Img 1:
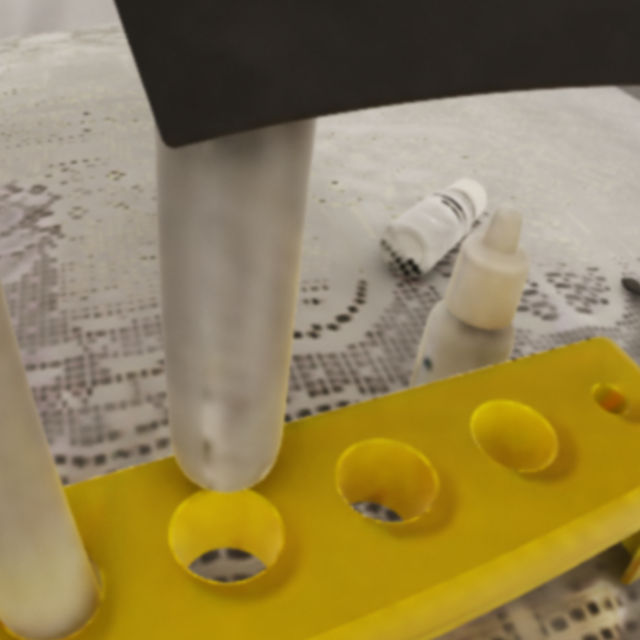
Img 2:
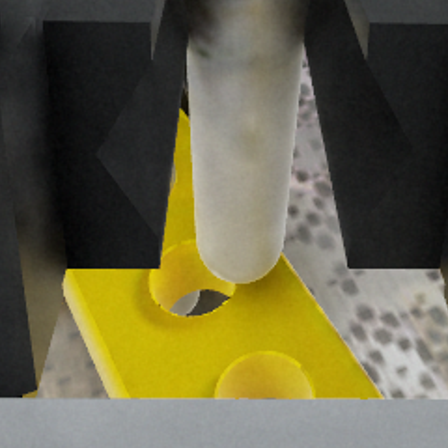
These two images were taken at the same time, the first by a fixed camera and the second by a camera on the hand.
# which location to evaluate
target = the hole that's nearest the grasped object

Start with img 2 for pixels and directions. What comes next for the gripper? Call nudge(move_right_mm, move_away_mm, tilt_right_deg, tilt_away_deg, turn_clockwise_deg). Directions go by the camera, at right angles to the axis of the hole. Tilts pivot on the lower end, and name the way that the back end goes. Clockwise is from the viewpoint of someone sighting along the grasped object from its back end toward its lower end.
nudge(-9.1, 0.3, -5, 1, 0)
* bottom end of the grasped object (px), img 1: (225, 465)
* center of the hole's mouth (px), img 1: (226, 532)
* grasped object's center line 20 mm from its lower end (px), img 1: (227, 356)
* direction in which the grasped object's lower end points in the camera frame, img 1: [-0.09, 0.72, 0.68]
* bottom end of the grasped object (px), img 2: (239, 256)
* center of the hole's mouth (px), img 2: (193, 277)
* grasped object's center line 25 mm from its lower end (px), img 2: (241, 170)
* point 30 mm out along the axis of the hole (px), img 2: (171, 176)
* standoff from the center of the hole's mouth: 4 mm
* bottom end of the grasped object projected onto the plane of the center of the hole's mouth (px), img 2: (241, 269)
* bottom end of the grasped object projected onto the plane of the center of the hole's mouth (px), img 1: (225, 482)
